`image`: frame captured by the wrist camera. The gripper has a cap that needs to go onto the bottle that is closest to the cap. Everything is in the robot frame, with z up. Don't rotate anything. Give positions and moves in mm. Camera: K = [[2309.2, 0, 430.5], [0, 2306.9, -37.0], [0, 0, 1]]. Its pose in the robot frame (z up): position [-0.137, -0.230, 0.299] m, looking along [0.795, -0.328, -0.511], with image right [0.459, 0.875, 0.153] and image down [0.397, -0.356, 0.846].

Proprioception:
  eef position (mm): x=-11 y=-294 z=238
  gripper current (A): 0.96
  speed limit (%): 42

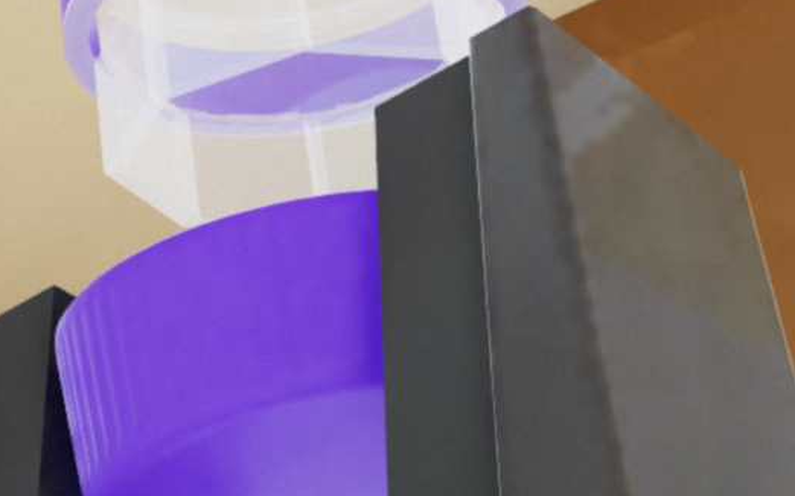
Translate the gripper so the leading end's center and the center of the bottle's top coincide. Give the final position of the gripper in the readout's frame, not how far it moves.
x=-15 y=-290 z=229
